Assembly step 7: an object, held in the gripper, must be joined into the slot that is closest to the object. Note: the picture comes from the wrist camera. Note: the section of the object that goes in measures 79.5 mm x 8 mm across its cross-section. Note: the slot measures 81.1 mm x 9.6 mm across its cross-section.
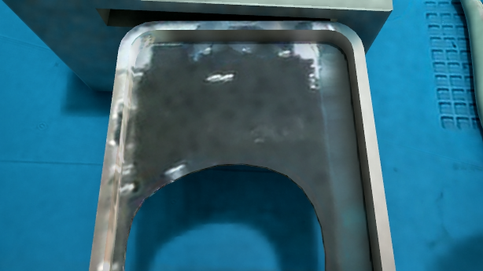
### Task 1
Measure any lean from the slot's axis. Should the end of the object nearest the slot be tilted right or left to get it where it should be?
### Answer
right

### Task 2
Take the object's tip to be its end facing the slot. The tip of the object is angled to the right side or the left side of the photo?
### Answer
It is angled to the left side.

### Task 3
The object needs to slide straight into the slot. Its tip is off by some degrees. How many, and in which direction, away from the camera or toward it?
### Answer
2 degrees, away from the camera.

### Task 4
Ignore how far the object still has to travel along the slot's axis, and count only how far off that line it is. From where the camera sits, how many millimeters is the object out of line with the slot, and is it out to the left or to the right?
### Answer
8.6 mm, to the right
